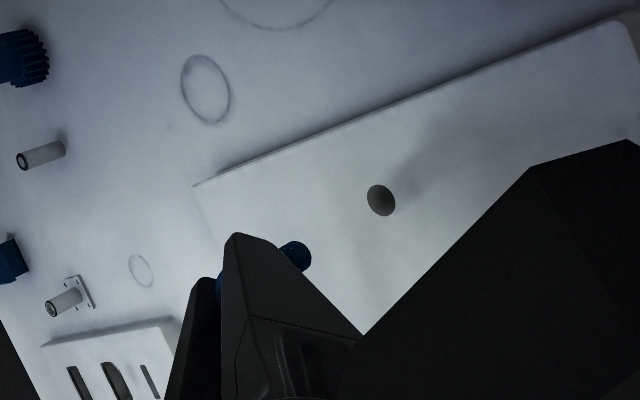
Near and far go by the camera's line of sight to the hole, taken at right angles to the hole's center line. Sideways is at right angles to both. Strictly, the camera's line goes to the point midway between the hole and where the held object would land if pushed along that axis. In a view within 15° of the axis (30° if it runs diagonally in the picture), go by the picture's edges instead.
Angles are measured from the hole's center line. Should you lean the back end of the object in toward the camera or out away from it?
away

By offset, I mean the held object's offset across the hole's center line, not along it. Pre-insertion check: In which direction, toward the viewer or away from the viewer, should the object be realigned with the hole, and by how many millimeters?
Toward the viewer, 9.8 mm

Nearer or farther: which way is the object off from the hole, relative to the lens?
Farther
